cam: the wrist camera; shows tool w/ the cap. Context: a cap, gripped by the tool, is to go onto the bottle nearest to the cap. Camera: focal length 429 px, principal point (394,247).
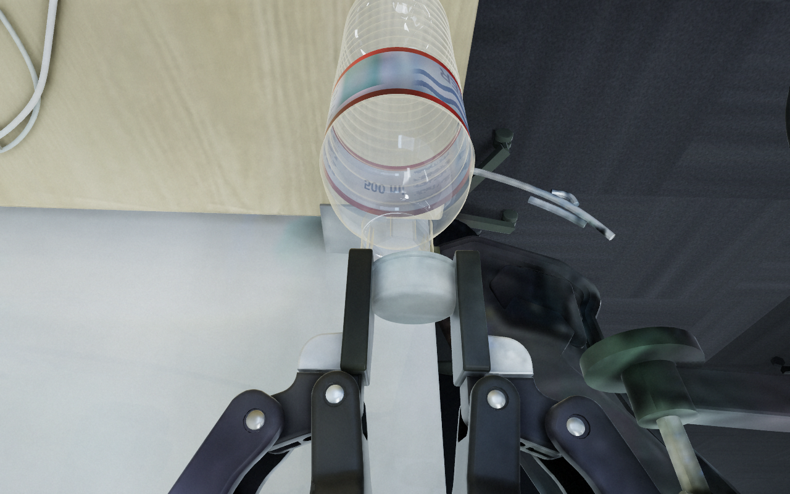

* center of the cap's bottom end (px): (413,273)
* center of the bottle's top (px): (397,257)
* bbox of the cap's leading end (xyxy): [367, 250, 459, 293]
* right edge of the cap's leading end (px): (459,273)
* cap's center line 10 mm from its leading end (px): (413,302)
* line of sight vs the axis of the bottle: 50°
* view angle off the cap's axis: 62°
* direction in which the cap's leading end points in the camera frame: [0.01, -0.85, 0.53]
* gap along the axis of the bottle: 10 mm
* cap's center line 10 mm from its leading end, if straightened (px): (414,299)
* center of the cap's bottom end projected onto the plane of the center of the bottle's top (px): (412,250)
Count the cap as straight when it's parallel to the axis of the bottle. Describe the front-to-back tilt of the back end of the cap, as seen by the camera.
Leaning away from the camera
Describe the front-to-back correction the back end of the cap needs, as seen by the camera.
Leaning toward the camera
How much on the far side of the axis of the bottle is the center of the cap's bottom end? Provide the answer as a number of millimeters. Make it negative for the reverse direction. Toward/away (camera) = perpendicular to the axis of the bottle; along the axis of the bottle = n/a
-3
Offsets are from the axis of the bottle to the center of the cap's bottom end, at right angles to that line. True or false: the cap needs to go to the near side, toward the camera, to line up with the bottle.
False
